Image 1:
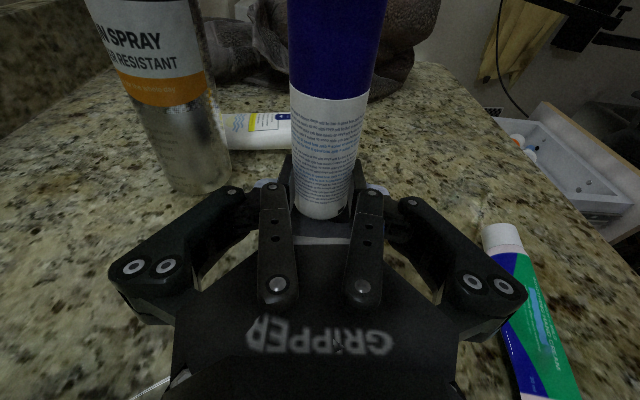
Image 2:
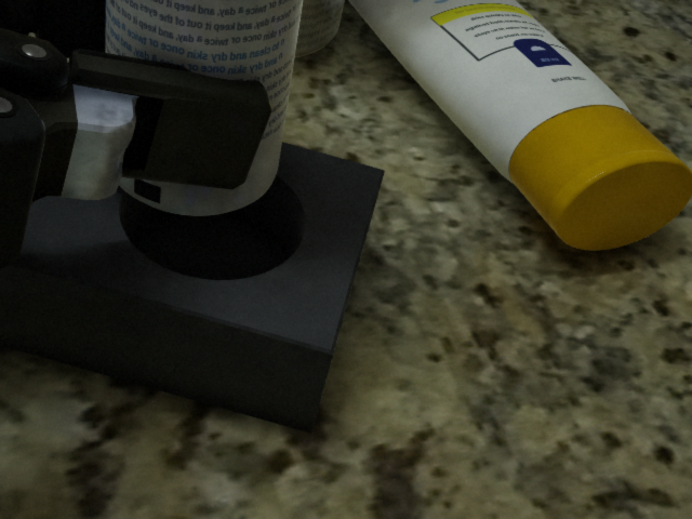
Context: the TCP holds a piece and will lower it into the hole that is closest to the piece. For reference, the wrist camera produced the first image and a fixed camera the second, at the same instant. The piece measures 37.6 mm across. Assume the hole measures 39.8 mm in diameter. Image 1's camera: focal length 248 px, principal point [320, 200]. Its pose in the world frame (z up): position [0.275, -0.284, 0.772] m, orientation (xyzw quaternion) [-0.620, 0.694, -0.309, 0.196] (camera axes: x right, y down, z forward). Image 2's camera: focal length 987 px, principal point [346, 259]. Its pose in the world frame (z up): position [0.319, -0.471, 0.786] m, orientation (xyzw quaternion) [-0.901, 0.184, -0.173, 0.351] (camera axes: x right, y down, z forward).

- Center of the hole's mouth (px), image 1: [338, 201]
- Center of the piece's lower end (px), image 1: [320, 201]
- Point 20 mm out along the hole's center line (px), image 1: [343, 181]
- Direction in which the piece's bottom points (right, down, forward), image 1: [-0.06, 0.67, 0.74]
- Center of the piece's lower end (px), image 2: [192, 168]
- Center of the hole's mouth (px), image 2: [214, 212]
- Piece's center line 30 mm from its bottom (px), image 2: [201, 50]
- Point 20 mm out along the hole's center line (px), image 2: [223, 139]
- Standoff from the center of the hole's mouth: 0.9 mm
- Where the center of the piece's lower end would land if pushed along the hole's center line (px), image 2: [191, 172]
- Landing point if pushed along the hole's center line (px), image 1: [319, 202]
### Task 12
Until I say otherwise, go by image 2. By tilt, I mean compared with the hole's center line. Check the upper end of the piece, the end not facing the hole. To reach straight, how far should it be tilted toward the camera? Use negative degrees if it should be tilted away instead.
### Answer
3°
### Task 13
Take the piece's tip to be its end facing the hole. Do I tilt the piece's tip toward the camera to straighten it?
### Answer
No.
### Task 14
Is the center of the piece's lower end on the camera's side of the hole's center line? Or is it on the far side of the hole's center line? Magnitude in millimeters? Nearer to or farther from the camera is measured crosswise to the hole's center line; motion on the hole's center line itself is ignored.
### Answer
Far side, 12.3 mm
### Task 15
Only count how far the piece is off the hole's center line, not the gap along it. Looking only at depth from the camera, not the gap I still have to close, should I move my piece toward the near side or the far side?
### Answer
Toward the near side.
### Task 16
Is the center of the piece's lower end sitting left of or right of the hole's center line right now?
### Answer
Left
